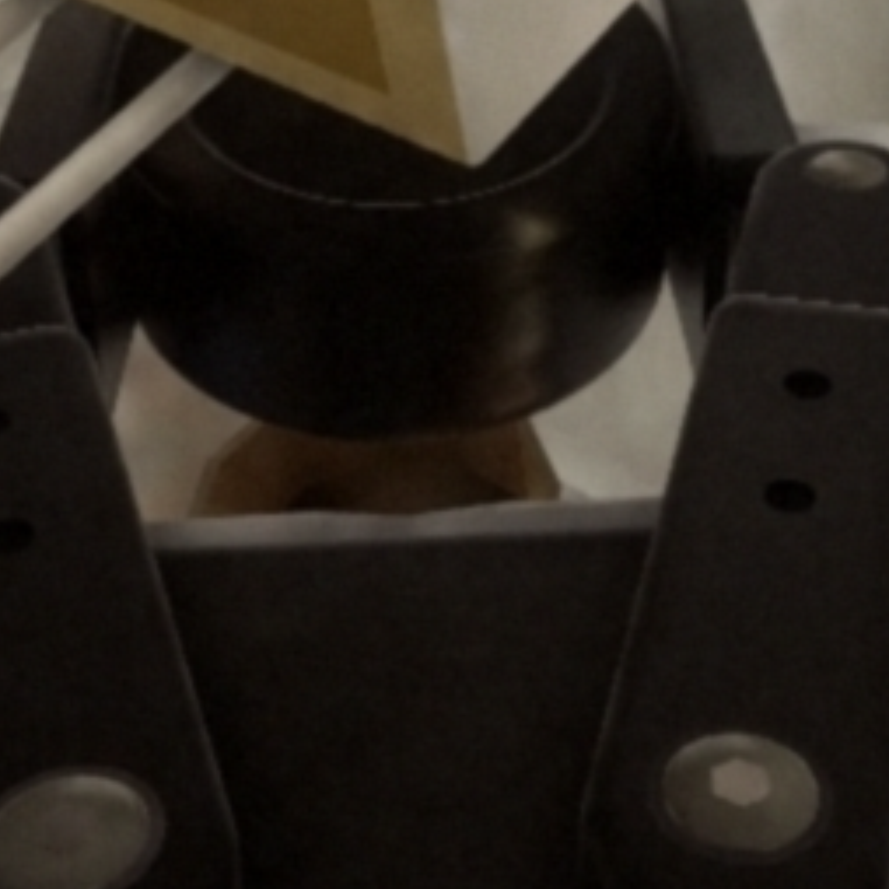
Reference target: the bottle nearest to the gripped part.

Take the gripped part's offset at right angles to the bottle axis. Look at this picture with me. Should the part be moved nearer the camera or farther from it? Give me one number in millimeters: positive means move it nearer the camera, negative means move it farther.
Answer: -9 mm
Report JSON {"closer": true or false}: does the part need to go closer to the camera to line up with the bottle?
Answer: {"closer": false}
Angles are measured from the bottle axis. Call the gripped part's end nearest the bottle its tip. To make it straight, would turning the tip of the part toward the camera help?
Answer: No
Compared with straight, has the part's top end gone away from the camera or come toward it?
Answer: Away
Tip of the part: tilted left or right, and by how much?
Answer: Left by 8°
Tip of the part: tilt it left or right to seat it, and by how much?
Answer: Right by 8°
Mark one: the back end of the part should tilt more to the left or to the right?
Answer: left
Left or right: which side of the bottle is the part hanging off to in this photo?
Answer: right
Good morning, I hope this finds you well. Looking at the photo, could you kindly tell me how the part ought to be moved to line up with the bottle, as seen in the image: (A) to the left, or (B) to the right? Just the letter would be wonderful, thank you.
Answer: A
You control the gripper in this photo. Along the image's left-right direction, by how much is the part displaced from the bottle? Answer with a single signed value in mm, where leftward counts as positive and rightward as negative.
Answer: -8 mm
